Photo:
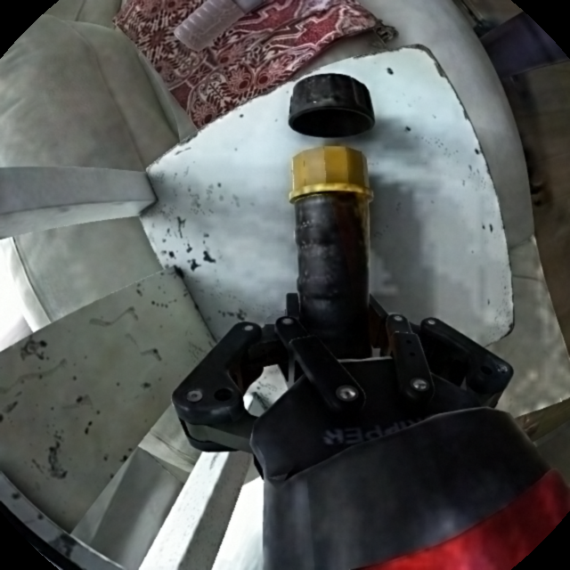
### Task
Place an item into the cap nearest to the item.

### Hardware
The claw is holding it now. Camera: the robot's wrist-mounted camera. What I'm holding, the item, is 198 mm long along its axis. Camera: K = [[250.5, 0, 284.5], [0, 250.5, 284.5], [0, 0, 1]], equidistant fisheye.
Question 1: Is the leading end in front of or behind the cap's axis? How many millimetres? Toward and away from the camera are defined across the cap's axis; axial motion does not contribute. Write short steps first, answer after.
Leading end at (329, 160), cap at (331, 124)
Gap along the axis ≈ 22.1 mm
Pushed straight in, it lands at (327, 128)
Its miss has a component of 3.3 px away from the viewer
Scale that way ≈ 0.57 px/mm
Offset = 3.3 / 0.57 = 5.8 mm
Answer: 5.8 mm behind
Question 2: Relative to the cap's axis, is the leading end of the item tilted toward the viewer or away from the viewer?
away
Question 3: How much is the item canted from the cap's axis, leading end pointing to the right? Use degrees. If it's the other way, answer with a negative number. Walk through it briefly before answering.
Leading end at (329, 160)
50 mm back along its center line: (333, 240)
If it were straight, that would be at (329, 240)
The difference has a component of 3.6 px to the right
At about 1.65 px/mm, that's 3.6 / 1.65 = 2.2 mm
Its tail end leans asin(2.2 / 50) = 3° that way, so its leading end points to the left
Answer: -3
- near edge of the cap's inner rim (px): (331, 108)
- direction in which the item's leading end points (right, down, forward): [-0.04, -0.99, -0.12]
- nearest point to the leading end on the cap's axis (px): (333, 158)
